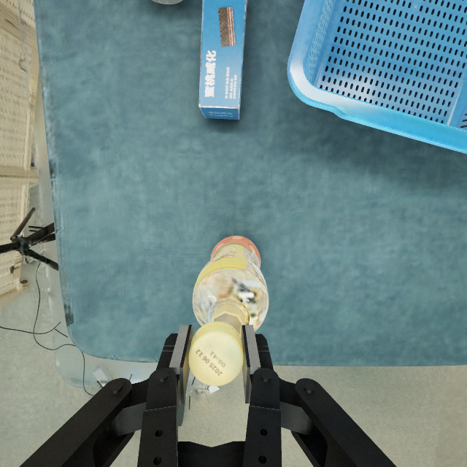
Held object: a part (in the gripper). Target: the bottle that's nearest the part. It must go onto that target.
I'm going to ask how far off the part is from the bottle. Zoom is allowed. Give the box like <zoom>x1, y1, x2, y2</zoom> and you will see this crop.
<zoom>160, 290, 270, 400</zoom>
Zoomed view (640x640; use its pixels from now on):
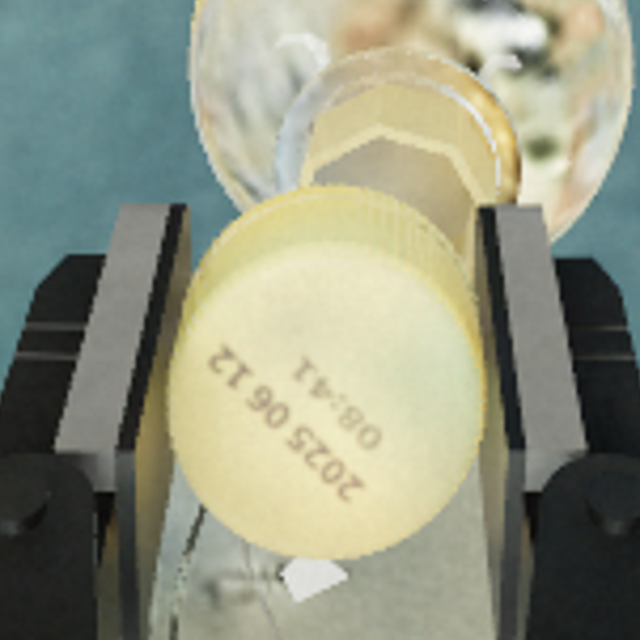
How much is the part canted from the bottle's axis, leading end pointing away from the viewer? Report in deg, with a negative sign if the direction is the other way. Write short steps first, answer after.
If it were straight, the part would be seen about 31° from end-on
It's seen about 23° from end-on
Its back end leans 31 - 23 = 8° toward the viewer, so its leading end points away from the viewer
So: 8
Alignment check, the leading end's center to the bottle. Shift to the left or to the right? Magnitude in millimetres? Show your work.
Leading end at (331, 332), bottle at (390, 224)
Gap along the axis ≈ 28.0 mm
Pushed straight on, it lands at (354, 204)
Its miss has a component of 38.5 px to the left
Scale that way ≈ 8.33 px/mm
Offset = 38.5 / 8.33 = 4.6 mm
So: right, 4.6 mm
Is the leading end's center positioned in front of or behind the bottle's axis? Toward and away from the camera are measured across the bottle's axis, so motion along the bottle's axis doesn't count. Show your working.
Leading end at (331, 332), bottle at (390, 224)
Gap along the axis ≈ 28.0 mm
Pushed straight on, it lands at (354, 204)
Its miss has a component of 14.6 px toward the viewer
Scale that way ≈ 7.81 px/mm
Offset = 14.6 / 7.81 = 1.9 mm
So: in front
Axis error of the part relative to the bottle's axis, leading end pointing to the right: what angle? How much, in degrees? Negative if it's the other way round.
-3
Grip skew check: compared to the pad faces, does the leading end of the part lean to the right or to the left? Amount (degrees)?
0°
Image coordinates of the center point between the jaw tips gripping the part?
(330, 318)
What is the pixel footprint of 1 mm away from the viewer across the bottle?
7.8
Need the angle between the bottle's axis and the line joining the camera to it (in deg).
28°
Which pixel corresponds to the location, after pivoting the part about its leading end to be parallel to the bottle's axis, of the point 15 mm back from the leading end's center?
(314, 420)
